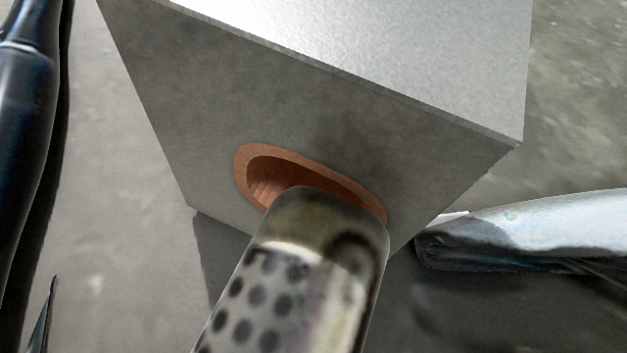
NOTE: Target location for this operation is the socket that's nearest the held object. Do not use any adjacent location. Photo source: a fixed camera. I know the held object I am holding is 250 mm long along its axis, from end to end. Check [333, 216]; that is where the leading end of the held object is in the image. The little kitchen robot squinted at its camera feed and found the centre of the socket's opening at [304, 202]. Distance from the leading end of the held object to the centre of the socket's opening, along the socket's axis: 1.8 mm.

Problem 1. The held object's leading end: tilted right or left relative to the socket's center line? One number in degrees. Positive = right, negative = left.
0
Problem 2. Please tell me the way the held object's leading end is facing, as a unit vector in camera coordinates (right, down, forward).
[0.38, -0.76, 0.52]
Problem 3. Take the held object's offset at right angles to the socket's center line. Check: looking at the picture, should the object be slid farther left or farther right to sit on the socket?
Farther left
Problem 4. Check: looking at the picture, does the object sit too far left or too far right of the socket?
Too far right
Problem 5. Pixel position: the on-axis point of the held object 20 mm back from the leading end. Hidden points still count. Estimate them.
[305, 283]
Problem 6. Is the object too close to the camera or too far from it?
Too close
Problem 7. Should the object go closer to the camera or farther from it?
Farther
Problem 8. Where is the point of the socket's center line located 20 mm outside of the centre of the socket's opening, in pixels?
[273, 263]
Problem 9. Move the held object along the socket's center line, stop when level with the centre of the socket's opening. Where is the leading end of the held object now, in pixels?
[335, 211]
